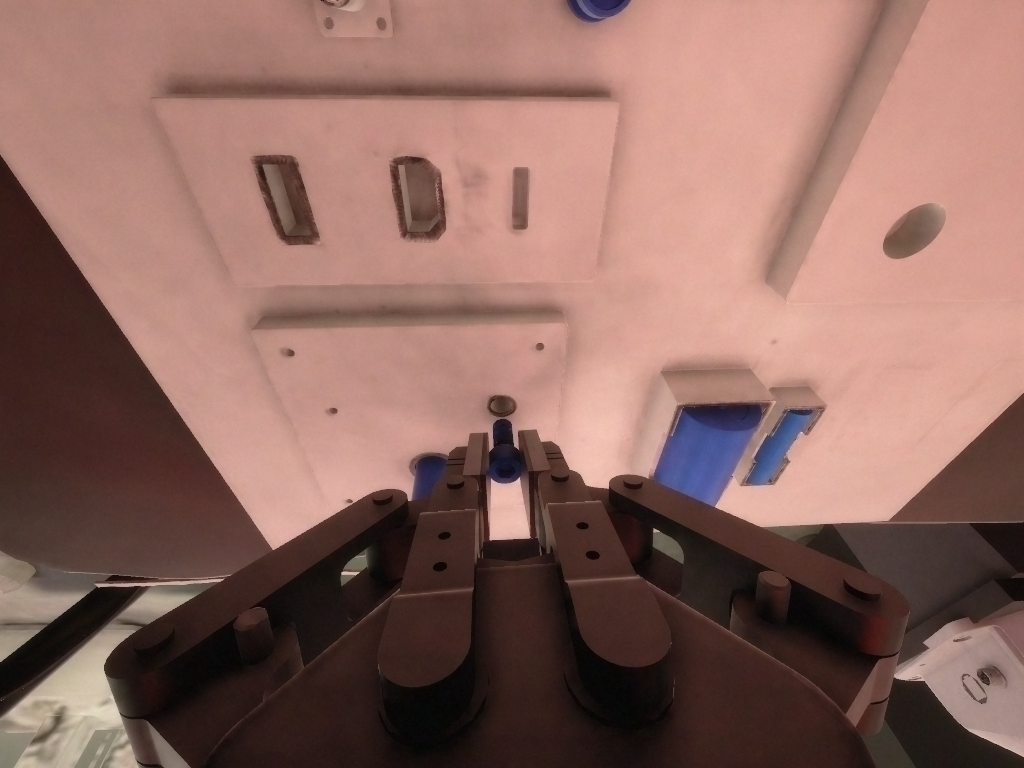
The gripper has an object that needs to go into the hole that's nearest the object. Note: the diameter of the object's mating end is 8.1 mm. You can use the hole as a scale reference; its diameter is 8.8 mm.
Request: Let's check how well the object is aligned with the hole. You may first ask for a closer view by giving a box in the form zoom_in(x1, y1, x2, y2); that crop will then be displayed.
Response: zoom_in(420, 370, 560, 510)
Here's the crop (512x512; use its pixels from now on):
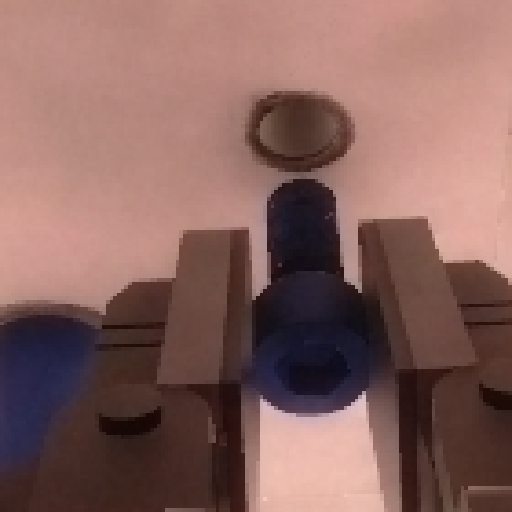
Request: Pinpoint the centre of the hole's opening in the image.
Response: [297, 132]
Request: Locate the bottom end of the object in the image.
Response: [301, 205]
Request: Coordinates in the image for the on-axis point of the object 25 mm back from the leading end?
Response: [311, 350]
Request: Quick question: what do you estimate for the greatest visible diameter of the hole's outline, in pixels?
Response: 78 px
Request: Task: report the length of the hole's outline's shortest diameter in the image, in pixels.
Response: 58 px
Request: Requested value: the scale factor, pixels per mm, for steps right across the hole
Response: 8.9
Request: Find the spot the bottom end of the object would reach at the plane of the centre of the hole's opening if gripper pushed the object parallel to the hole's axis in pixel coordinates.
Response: [300, 188]
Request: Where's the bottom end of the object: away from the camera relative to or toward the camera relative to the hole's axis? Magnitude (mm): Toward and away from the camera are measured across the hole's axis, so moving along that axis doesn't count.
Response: away, 8.8 mm
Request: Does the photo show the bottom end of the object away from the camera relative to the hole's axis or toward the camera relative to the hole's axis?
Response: away
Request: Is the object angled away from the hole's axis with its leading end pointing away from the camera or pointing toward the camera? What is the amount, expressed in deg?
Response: away, 10°
